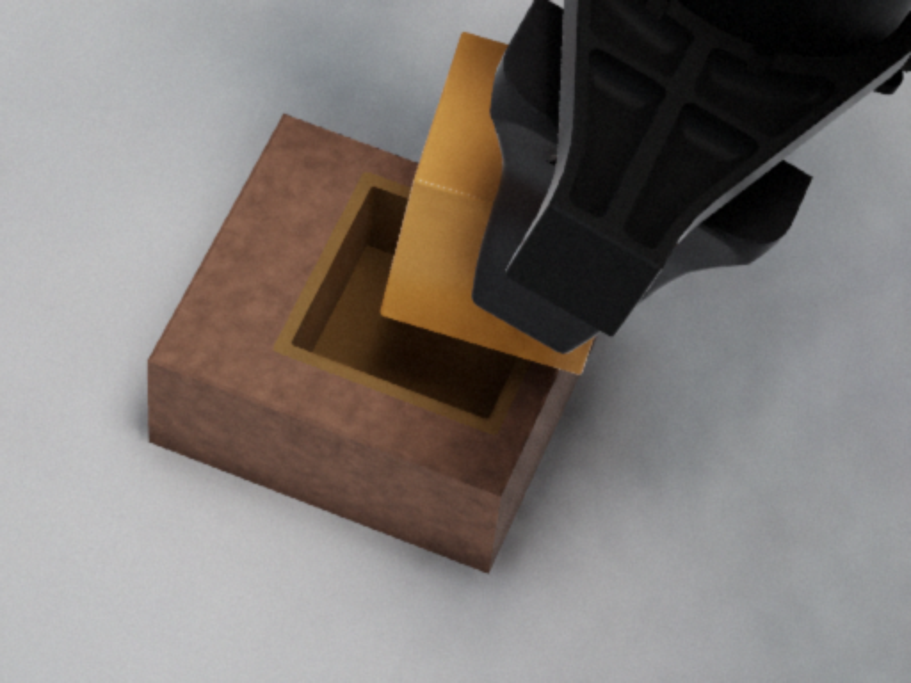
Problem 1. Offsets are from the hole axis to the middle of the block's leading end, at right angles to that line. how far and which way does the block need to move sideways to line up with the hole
13 mm left
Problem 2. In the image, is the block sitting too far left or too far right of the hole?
Right
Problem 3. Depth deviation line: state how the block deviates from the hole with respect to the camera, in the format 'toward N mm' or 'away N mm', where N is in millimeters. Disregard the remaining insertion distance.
away 6 mm
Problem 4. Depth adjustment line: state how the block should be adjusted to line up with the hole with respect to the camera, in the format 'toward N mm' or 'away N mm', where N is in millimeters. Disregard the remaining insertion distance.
toward 6 mm
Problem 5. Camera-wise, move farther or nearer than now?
Nearer
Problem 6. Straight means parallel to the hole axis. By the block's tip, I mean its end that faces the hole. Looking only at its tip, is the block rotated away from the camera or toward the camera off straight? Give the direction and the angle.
Toward the camera, 6°
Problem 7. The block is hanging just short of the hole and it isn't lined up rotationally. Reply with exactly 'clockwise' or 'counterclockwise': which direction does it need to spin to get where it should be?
clockwise
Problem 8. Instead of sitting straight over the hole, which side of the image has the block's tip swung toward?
Left
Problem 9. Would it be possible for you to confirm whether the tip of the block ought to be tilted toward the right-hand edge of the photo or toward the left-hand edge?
It ought to be tilted toward the right-hand edge.
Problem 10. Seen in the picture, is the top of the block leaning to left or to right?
right
